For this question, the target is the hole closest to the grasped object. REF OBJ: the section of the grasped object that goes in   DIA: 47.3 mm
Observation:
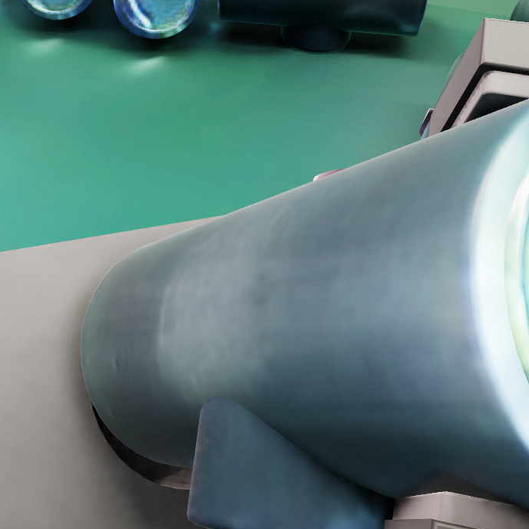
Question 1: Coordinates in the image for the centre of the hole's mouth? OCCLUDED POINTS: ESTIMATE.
[191, 375]

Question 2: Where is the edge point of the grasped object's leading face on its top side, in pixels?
[170, 240]

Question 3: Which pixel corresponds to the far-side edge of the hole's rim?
[283, 364]

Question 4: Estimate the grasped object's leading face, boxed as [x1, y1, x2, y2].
[78, 240, 277, 464]

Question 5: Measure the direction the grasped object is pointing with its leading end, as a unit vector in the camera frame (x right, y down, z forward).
[-0.40, 0.18, 0.90]

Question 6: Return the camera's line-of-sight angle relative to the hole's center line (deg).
26.7

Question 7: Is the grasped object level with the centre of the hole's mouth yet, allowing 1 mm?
No

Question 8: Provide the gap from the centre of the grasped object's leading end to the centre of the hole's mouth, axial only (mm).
8.6

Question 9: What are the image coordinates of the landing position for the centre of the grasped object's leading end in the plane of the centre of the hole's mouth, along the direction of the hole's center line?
[165, 352]

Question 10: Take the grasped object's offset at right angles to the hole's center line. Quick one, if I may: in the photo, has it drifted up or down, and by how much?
Up, 5.6 mm

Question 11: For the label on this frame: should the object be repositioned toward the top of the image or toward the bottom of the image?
Bottom

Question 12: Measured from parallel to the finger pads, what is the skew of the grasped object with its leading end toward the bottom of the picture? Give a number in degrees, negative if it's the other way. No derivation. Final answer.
-1.3

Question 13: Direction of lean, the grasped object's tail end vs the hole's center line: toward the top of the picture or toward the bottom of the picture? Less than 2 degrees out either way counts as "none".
none

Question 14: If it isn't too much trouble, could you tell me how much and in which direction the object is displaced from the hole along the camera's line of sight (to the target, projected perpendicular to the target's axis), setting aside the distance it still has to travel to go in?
5.6 mm toward the camera

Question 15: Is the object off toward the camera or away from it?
toward
